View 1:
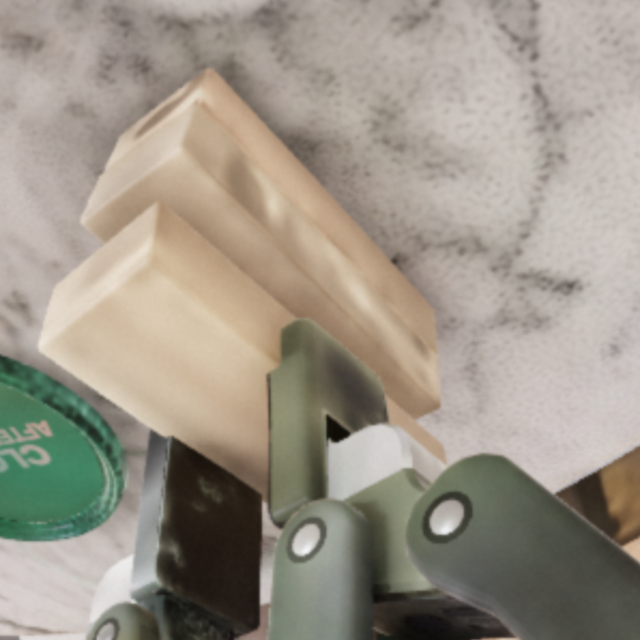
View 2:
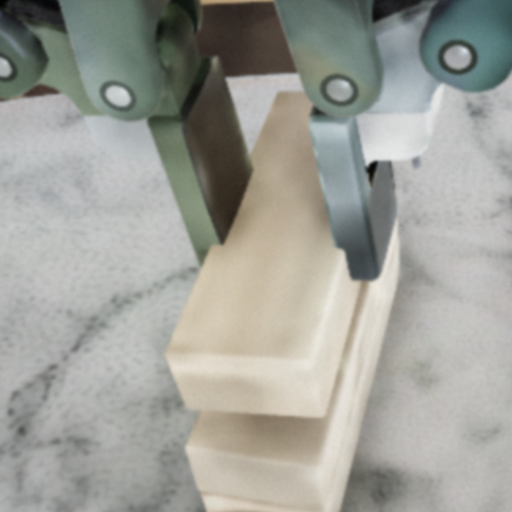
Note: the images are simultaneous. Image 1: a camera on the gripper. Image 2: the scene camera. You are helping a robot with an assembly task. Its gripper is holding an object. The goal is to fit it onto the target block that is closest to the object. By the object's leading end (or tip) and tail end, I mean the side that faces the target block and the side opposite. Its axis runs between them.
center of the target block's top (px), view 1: (274, 324)
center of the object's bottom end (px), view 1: (267, 374)
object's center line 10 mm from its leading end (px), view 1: (268, 418)
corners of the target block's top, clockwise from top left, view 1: (74, 223), (180, 143), (445, 409), (342, 453)
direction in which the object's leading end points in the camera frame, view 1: [-0.04, -0.64, 0.77]
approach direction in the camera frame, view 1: [0.07, -0.67, 0.74]
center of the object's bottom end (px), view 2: (304, 262)
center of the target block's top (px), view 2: (302, 303)
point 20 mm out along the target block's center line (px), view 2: (293, 232)
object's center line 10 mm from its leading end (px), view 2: (295, 224)
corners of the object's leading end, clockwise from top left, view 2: (289, 145), (399, 145), (325, 420), (185, 411)
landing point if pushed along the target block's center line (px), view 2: (309, 300)
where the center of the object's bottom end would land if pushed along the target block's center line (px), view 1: (272, 330)
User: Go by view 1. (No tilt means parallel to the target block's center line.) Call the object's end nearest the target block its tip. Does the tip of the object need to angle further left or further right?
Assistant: Further right
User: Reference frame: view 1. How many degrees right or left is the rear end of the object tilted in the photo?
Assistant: 6° right.
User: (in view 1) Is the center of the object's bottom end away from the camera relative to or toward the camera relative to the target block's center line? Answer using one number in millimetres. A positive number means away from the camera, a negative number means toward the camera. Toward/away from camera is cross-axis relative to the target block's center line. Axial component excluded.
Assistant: +2
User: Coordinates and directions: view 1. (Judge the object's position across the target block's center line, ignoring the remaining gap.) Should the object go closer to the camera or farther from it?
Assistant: Closer
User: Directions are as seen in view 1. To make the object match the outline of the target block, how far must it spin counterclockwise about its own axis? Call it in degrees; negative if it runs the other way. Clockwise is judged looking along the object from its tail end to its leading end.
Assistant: -1
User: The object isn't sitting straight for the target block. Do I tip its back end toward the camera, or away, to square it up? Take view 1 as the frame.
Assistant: Away
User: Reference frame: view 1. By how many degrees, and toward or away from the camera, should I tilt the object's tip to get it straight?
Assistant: 3 degrees, toward the camera.
